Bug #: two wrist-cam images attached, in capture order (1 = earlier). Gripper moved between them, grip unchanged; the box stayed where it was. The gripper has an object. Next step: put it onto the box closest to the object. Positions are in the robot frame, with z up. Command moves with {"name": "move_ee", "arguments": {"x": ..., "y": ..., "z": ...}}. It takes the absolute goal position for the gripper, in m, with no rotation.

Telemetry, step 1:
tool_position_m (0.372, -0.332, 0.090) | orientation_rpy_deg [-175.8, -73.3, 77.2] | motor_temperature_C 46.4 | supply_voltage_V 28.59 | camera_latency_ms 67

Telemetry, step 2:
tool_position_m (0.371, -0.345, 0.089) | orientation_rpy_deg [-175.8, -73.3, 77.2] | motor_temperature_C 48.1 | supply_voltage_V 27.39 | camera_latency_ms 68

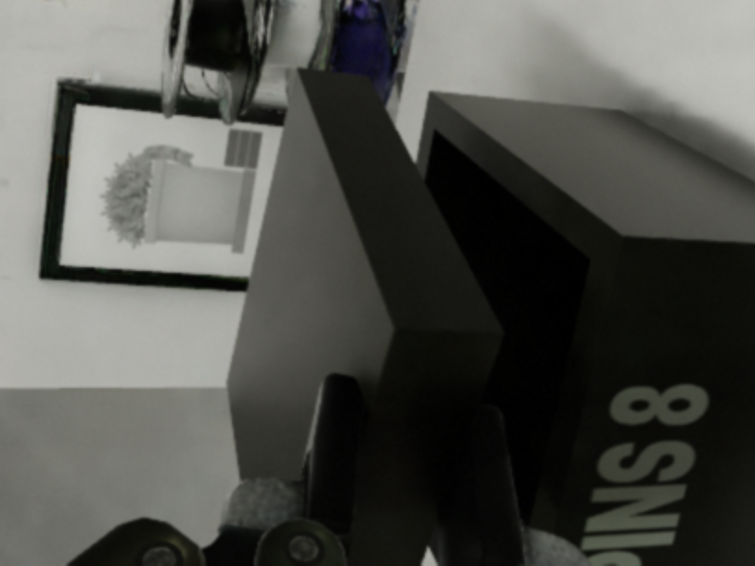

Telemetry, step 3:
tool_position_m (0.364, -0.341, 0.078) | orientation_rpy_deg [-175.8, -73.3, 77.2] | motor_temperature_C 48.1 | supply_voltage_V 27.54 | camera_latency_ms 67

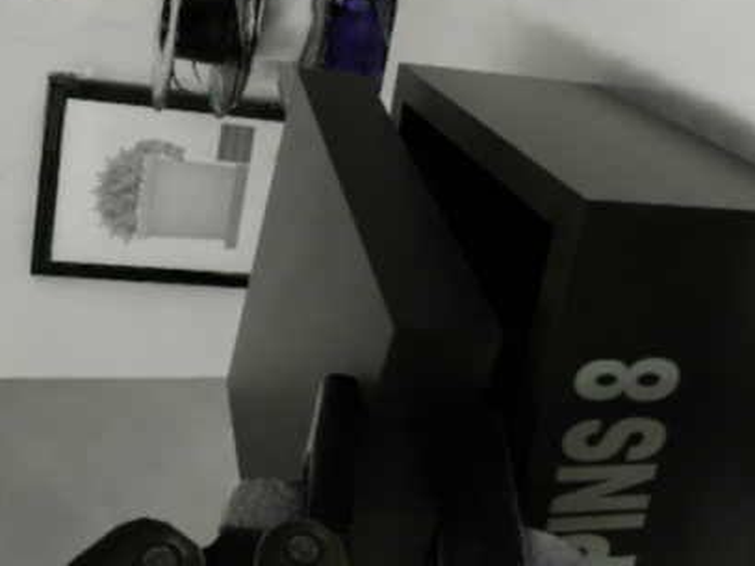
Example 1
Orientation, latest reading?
[-175.8, -73.3, 77.2]

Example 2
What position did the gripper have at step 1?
(0.372, -0.332, 0.090)

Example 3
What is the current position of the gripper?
(0.364, -0.341, 0.078)

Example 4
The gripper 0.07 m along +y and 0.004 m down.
{"name": "move_ee", "arguments": {"x": 0.364, "y": -0.271, "z": 0.074}}

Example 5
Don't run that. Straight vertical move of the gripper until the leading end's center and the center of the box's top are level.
{"name": "move_ee", "arguments": {"x": 0.364, "y": -0.341, "z": 0.068}}
